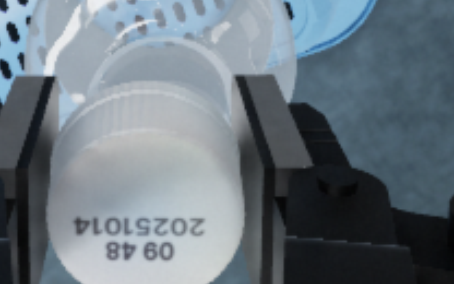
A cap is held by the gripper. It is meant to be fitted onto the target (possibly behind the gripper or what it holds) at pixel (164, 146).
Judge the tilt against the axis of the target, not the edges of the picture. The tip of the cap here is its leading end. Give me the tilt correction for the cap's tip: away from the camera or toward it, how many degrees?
Away from the camera, 4°
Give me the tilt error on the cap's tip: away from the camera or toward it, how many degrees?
Toward the camera, 4°
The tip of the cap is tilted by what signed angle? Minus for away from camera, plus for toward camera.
+4°
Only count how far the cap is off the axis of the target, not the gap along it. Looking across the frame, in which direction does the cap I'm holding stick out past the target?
To the left.
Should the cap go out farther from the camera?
Yes
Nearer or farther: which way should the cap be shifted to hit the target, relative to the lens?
Farther
